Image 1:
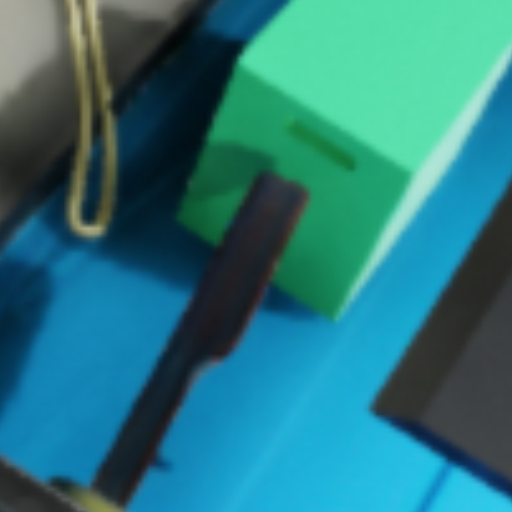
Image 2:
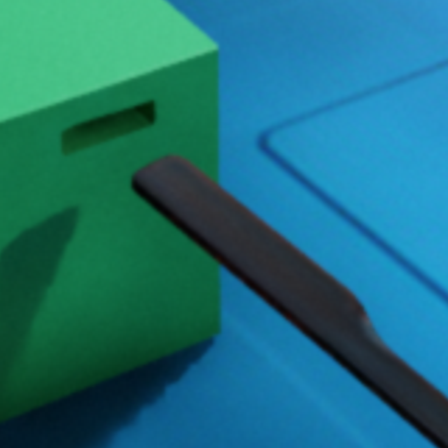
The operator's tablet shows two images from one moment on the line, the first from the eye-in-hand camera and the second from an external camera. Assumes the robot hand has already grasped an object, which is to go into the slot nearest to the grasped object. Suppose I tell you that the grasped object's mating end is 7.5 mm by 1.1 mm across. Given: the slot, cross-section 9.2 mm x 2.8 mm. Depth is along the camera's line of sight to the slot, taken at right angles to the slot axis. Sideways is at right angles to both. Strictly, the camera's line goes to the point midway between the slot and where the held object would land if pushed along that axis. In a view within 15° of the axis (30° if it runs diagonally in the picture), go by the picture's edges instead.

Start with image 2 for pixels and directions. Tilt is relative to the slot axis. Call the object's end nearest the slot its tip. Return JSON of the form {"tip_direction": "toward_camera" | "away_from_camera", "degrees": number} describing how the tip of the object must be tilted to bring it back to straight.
{"tip_direction": "away_from_camera", "degrees": 10}
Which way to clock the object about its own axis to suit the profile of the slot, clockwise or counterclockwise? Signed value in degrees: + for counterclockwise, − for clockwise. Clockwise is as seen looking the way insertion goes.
11
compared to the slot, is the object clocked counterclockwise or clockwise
clockwise
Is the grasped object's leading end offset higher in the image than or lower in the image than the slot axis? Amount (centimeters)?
higher, 0.01 cm
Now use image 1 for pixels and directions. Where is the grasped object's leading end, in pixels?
(289,178)
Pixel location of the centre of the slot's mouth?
(319,143)
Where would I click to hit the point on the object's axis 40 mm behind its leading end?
(117,472)
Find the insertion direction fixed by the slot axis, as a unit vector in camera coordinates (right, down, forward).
[0.51, -0.51, 0.70]
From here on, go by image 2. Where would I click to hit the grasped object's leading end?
(149,163)
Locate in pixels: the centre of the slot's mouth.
(108,126)
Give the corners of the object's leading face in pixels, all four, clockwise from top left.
(122,166), (178,150), (176,160), (119,177)
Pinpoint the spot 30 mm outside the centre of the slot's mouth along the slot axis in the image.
(304,313)
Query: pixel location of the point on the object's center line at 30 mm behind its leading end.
(390,379)
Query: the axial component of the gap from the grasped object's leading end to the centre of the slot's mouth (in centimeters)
0.70 cm
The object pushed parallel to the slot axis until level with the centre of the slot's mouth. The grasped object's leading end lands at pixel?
(107,123)
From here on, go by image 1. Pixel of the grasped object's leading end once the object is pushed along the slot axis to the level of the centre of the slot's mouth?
(320,141)
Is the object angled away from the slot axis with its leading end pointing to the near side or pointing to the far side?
near side
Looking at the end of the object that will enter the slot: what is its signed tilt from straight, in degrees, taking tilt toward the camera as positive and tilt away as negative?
6°
